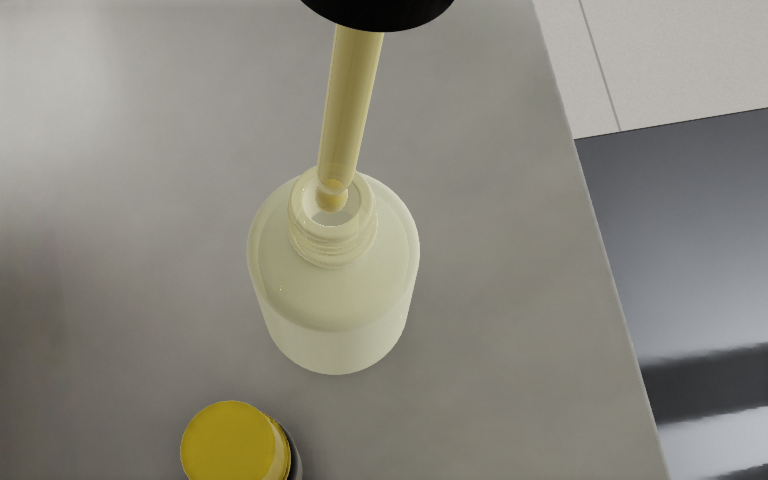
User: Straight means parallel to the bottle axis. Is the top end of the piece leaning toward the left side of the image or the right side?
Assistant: Right side
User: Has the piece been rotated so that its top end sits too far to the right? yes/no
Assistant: yes
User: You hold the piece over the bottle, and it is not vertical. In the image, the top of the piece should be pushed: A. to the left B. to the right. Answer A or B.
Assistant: A
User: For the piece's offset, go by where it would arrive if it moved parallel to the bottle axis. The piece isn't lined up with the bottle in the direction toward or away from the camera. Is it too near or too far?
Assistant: Too near
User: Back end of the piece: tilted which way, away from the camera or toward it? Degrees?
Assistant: Away from the camera, 6°
